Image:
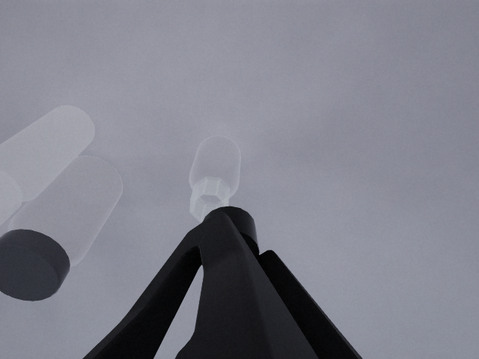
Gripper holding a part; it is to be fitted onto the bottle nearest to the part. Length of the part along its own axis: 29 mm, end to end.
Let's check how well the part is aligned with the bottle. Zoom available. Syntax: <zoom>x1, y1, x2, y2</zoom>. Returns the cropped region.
<zoom>160, 150, 300, 290</zoom>
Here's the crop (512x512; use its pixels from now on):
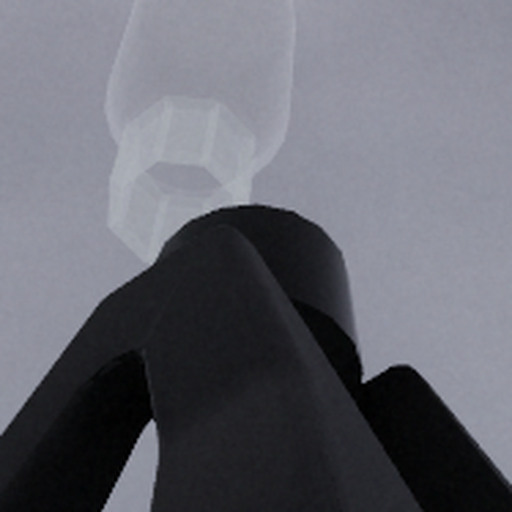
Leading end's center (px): x=249, y=287
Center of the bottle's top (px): x=176, y=210
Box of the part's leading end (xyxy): [149, 204, 349, 364]
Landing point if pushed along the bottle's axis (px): x=253, y=244
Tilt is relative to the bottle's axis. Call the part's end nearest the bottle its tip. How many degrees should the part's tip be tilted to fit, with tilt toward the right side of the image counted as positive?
4°
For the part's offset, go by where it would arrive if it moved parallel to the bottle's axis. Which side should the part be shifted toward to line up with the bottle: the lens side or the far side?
the lens side
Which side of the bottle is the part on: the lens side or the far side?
the far side
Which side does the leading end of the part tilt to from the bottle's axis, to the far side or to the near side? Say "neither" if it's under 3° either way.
neither
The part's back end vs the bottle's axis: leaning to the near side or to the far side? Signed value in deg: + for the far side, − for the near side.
-2
